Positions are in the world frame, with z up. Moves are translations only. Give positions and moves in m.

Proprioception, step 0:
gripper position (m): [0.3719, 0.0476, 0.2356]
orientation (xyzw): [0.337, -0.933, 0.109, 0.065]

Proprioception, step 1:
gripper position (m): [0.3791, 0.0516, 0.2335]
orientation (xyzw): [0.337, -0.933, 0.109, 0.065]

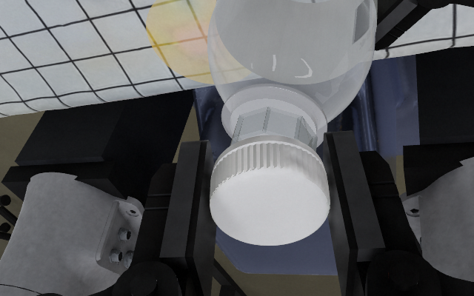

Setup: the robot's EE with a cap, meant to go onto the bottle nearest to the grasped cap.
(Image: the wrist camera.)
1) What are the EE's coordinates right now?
[0.3791, 0.0516, 0.2335]
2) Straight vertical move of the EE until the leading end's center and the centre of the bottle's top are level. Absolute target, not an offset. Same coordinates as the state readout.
[0.3791, 0.0516, 0.2257]
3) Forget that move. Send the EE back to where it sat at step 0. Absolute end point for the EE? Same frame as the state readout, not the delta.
[0.3719, 0.0476, 0.2356]
